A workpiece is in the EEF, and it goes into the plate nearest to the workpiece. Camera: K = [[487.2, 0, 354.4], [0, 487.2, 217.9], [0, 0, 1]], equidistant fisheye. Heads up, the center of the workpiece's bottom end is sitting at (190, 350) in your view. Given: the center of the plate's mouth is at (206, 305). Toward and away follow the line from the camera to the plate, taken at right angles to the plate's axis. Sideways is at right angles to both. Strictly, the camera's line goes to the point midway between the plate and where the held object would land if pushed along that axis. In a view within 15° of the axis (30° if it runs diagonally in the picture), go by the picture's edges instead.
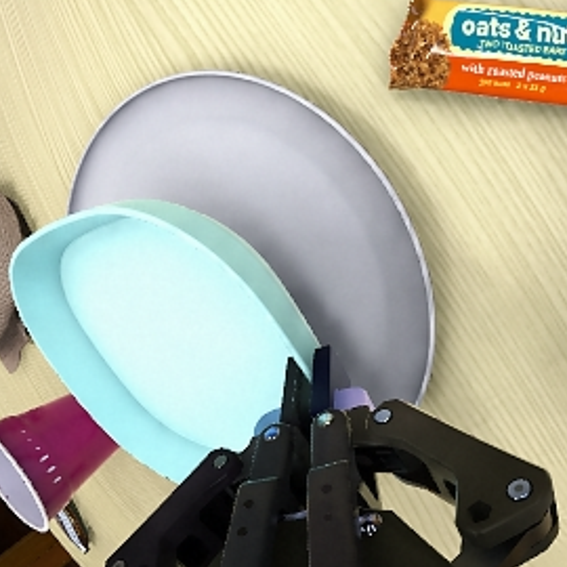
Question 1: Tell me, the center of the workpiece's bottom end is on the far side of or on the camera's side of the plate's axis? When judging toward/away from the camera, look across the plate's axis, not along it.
Camera's side

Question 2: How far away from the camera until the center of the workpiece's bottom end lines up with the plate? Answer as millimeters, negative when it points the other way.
5.7

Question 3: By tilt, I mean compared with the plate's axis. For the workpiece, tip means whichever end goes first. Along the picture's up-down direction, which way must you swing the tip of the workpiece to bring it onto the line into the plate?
Downward

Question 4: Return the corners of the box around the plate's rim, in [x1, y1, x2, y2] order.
[67, 76, 428, 484]

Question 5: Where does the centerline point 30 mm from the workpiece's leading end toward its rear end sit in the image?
(159, 390)

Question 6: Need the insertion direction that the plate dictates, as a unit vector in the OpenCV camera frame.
[0.34, -0.20, 0.92]

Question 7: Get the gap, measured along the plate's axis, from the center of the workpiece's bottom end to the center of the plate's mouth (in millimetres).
34.7 mm

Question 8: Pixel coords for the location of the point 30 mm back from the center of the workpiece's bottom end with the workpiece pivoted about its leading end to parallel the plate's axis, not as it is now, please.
(153, 376)

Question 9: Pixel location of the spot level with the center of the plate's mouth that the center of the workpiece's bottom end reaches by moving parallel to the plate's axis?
(227, 325)
